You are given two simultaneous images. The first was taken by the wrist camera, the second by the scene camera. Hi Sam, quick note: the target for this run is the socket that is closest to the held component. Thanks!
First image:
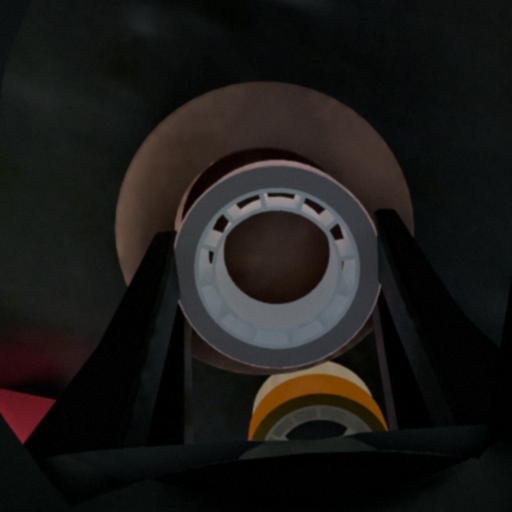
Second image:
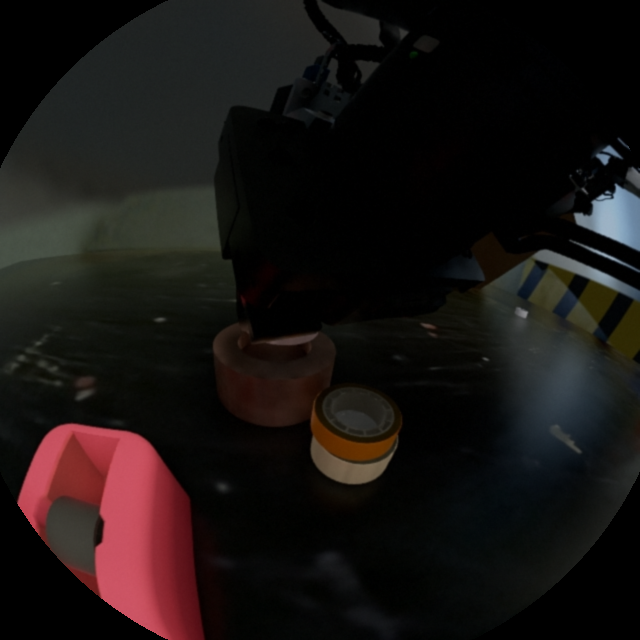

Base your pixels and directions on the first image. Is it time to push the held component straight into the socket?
No. Move the held component 3.4 mm to the left and 1.8 mm toward the top of the picture. Then push it straight in.
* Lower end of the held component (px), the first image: [276, 253]
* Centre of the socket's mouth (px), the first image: [263, 237]
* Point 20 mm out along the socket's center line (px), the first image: [261, 255]
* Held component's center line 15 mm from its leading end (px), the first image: [276, 268]
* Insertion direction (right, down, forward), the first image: [0.03, -0.23, 0.97]
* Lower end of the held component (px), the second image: [281, 328]
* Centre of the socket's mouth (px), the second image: [274, 342]
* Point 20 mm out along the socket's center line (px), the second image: [276, 312]
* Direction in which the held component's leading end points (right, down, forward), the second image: [-0.12, 0.92, 0.36]
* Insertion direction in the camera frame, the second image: [-0.13, 0.92, 0.37]
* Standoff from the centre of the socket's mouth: 10.1 mm
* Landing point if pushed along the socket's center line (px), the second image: [280, 342]
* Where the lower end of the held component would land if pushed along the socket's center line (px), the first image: [276, 244]
